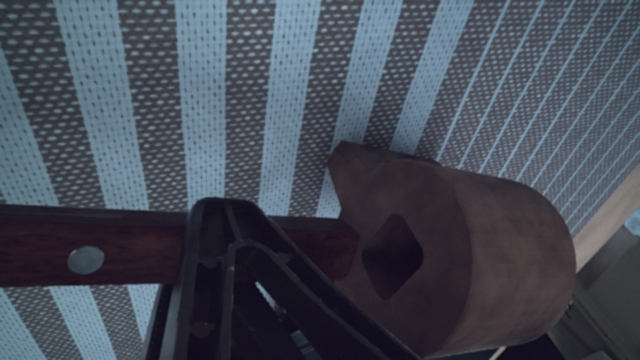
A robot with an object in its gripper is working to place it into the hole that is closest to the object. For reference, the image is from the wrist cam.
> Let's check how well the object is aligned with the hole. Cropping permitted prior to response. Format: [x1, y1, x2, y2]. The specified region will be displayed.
[240, 150, 430, 340]
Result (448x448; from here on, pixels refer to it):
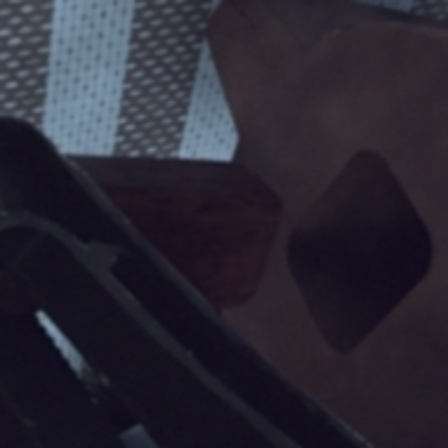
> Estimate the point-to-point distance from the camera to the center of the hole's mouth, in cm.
12.3 cm
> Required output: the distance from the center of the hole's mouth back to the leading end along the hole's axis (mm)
9 mm
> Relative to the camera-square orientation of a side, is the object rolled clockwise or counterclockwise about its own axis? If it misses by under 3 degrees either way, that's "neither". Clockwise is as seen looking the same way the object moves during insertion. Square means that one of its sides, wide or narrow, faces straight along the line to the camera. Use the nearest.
clockwise
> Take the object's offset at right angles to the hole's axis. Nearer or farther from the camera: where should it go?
nearer
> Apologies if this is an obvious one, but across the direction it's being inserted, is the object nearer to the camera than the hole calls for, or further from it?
further
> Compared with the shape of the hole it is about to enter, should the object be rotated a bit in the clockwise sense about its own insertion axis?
Yes
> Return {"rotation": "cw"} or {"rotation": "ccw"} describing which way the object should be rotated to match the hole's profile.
{"rotation": "cw"}
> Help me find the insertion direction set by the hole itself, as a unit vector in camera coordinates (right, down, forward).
[0.81, 0.11, 0.57]
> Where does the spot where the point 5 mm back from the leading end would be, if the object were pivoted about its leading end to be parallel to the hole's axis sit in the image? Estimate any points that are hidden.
[214, 232]
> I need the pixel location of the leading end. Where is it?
[250, 234]
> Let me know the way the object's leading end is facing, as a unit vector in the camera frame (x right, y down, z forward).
[0.81, 0.10, 0.58]
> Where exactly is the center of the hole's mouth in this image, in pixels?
[353, 251]
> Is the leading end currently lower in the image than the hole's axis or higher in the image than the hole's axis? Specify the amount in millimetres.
higher, 2 mm
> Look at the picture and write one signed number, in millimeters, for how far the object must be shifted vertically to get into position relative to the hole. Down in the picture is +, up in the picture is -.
+2 mm
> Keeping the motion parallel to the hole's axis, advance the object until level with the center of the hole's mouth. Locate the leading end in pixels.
[312, 236]
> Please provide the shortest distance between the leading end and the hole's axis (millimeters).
7 mm
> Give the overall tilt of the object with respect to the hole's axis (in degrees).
0.9 degrees
